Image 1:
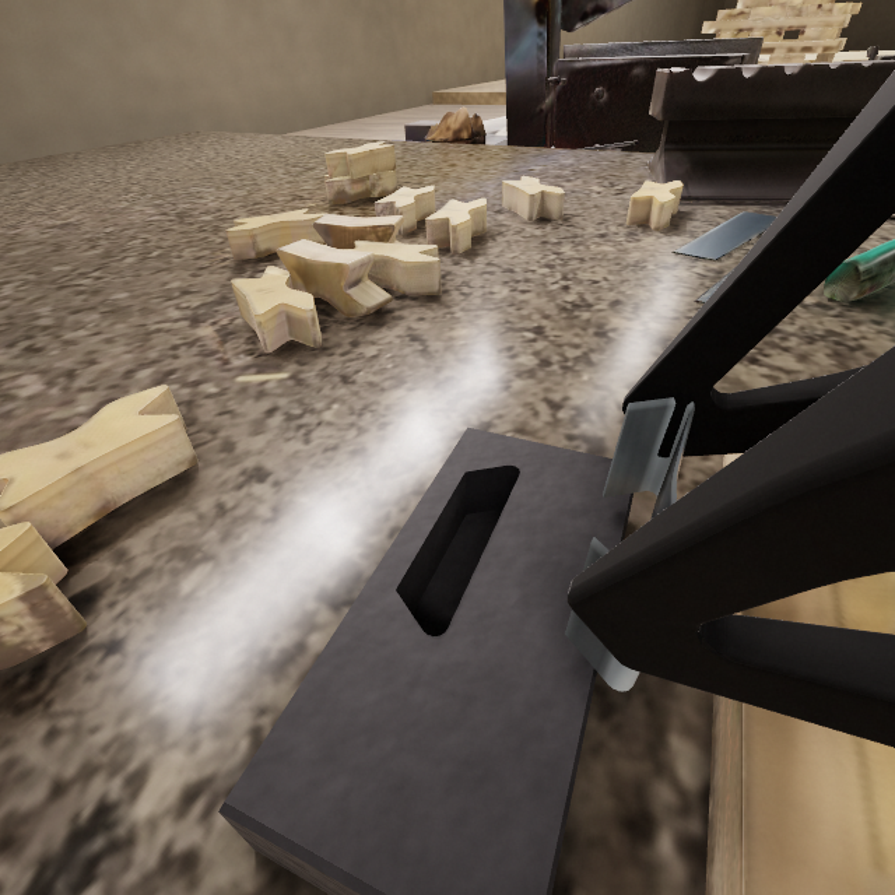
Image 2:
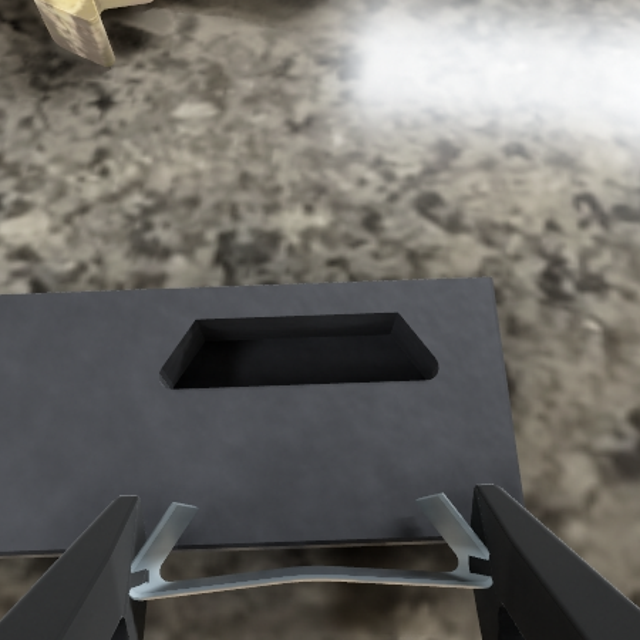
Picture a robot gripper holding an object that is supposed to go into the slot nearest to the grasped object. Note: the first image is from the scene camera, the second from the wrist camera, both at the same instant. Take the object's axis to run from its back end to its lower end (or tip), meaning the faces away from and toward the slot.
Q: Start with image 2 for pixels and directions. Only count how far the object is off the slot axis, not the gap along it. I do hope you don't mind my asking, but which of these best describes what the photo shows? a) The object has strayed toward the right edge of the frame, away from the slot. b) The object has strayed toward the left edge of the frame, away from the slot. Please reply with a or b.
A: a

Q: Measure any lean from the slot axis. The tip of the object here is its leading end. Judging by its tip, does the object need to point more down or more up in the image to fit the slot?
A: down

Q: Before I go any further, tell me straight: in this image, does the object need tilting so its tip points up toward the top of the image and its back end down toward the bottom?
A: No

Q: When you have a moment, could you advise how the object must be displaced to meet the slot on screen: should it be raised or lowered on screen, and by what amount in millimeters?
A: Raised, 31 mm

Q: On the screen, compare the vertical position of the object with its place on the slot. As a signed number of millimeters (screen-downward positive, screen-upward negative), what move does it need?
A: -31 mm

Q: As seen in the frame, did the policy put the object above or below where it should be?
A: Below
